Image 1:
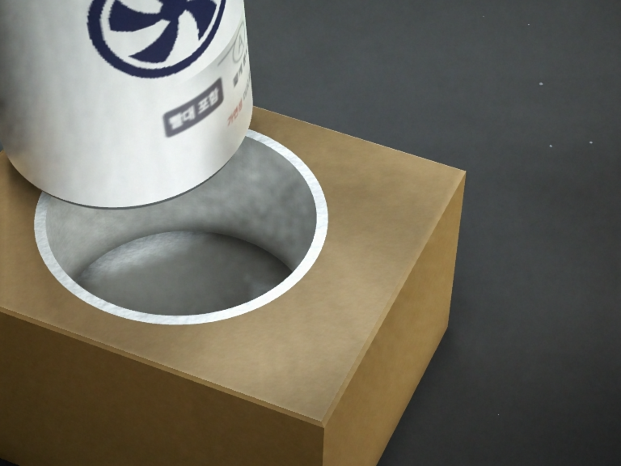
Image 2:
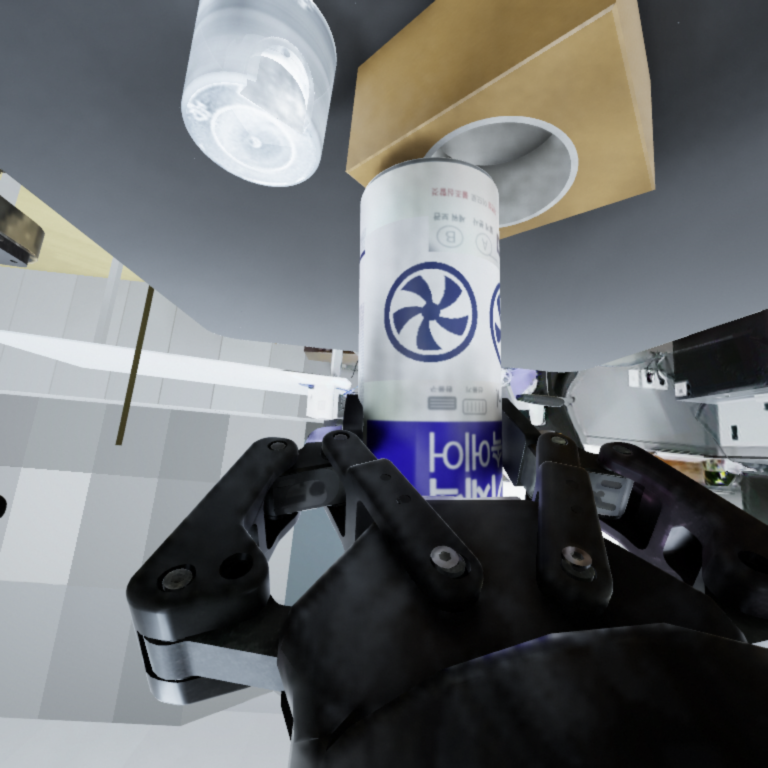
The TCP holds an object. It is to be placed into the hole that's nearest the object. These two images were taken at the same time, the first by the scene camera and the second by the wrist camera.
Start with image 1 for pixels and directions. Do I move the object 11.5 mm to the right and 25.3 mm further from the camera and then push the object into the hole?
Not yet. That move goes the wrong way. Swing the object's rear end 4 degrees to the right and 6 degrees further from the camera, pivoting on its leading end. Move the object 11.5 mm to the right and 25.3 mm nearer to the camera. Then guide it straight in.

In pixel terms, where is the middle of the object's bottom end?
[127, 117]

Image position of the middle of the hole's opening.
[181, 215]

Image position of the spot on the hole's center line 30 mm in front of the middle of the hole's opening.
[177, 118]

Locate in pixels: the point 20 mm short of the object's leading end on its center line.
[116, 58]

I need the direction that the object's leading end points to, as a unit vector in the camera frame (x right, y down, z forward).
[0.04, 0.62, 0.78]

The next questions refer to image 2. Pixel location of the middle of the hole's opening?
[492, 183]

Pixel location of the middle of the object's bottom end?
[428, 200]

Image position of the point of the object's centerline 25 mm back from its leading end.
[428, 254]

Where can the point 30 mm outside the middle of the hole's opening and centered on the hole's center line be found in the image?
[489, 245]

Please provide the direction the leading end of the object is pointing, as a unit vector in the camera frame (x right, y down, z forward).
[0.01, -1.00, 0.07]

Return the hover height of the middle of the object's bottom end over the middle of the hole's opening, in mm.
8.9

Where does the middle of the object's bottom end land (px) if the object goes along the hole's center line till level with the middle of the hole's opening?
[429, 182]

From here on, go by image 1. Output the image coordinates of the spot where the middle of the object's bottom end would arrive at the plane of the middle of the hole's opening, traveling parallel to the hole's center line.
[129, 145]
